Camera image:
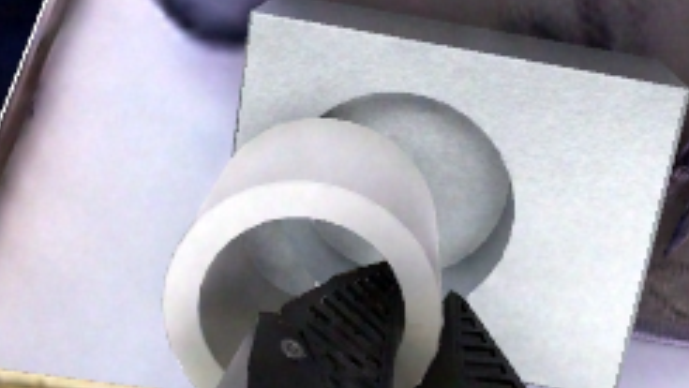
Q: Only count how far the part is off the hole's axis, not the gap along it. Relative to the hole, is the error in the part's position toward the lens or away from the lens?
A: Away from the lens
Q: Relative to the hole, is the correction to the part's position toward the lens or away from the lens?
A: Toward the lens
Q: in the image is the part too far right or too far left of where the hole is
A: too far left
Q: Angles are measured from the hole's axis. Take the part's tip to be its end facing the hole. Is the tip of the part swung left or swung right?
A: It's swung left.
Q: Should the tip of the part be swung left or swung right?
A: It should be swung right.
